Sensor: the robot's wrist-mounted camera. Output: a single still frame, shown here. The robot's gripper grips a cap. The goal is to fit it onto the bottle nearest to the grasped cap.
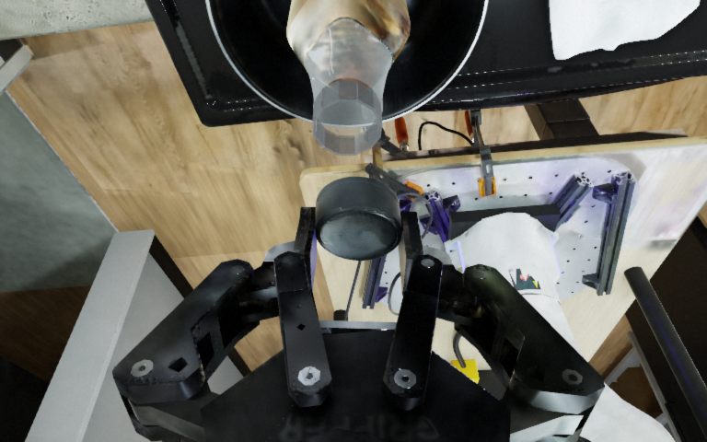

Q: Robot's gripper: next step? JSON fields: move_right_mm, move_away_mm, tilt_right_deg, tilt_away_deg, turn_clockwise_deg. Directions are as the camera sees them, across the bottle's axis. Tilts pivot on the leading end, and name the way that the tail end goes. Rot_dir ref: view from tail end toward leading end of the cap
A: {"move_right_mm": -4.4, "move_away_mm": -20.0, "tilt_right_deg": 0, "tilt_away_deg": -1, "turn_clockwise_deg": 0}

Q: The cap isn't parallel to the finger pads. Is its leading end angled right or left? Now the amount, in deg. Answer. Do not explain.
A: left, 2°

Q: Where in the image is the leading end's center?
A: (357, 205)

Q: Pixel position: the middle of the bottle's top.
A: (347, 129)

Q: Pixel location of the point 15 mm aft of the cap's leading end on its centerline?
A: (358, 229)

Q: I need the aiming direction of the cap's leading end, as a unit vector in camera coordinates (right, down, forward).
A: [-0.01, -0.76, 0.64]

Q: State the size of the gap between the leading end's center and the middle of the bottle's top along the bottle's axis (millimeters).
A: 32.2 mm

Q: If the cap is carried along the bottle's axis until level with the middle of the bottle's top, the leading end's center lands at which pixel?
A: (356, 160)

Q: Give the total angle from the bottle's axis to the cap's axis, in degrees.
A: 1°
